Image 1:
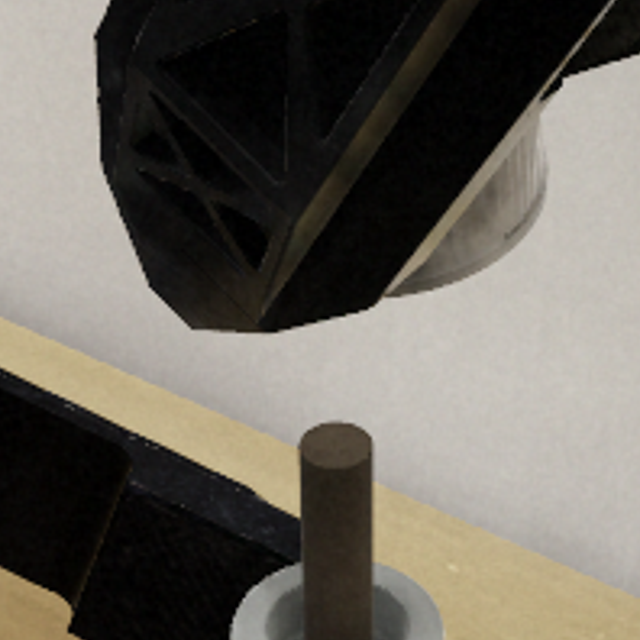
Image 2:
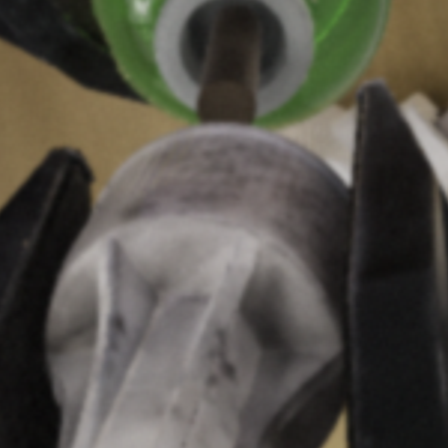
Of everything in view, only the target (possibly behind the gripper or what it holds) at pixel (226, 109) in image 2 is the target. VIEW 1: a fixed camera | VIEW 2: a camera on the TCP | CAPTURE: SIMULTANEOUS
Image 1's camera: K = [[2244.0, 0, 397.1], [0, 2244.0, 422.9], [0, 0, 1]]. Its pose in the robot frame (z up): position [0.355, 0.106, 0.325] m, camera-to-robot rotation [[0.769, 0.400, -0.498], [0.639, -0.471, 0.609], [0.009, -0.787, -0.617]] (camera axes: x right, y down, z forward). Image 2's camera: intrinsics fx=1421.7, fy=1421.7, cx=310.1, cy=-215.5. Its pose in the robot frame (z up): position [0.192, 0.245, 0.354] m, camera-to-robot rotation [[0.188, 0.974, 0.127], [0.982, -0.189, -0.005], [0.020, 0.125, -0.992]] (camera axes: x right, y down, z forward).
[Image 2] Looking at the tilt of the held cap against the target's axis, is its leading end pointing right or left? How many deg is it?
Right, 8°
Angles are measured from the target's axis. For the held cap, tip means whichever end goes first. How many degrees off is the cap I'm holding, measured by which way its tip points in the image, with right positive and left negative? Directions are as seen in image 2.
8°
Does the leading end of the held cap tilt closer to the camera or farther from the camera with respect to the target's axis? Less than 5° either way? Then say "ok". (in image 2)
ok
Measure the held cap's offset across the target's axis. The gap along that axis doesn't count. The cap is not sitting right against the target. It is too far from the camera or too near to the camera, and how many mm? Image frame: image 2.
Too far from the camera, by 4 mm.
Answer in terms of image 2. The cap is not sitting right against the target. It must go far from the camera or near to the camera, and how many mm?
Near to the camera, by 4 mm.
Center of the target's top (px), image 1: [336, 442]
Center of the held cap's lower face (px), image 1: [381, 188]
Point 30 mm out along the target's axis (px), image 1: [333, 164]
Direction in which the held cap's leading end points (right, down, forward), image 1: [0.08, 0.71, 0.70]
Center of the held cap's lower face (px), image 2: [231, 261]
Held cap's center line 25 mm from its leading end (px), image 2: [173, 415]
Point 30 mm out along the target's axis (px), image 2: [214, 220]
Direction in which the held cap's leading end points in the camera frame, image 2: [0.13, -0.16, 0.98]
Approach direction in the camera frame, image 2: [-0.02, -0.13, 0.99]
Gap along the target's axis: 29 mm
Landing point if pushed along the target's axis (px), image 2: [240, 146]
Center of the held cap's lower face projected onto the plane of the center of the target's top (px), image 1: [379, 459]
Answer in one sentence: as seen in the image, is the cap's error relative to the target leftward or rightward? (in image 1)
Its error is rightward.
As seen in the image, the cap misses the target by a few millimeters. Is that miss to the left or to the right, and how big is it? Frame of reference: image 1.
To the right, 4 mm
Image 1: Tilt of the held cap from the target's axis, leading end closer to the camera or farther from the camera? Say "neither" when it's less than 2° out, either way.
Farther
